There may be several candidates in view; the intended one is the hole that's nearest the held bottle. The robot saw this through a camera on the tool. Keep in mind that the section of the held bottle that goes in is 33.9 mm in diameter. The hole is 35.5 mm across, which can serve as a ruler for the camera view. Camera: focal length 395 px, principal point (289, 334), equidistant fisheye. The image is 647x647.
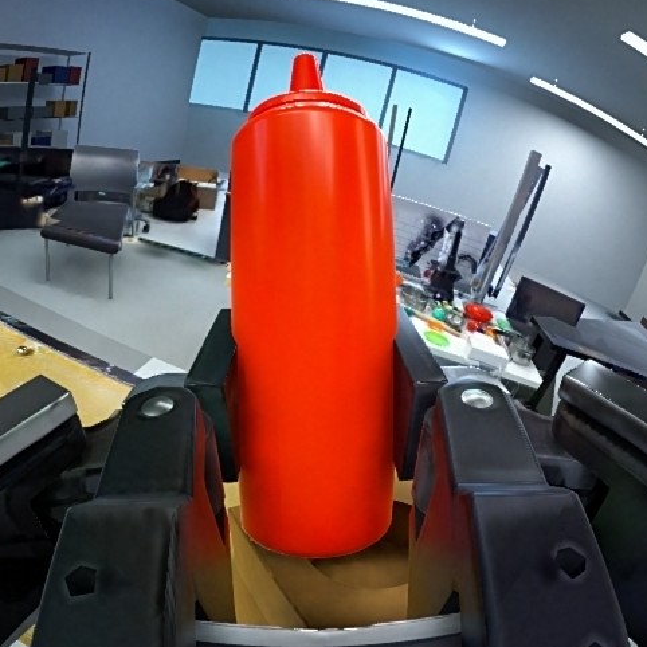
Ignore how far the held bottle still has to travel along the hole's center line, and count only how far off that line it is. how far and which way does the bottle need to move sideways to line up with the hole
13.7 mm right
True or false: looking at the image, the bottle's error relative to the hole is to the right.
False
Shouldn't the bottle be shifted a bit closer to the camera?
No
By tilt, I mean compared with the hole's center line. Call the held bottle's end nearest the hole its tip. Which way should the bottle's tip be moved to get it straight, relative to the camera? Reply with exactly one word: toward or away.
away
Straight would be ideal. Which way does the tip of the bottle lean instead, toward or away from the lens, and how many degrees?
Toward the lens, 11°
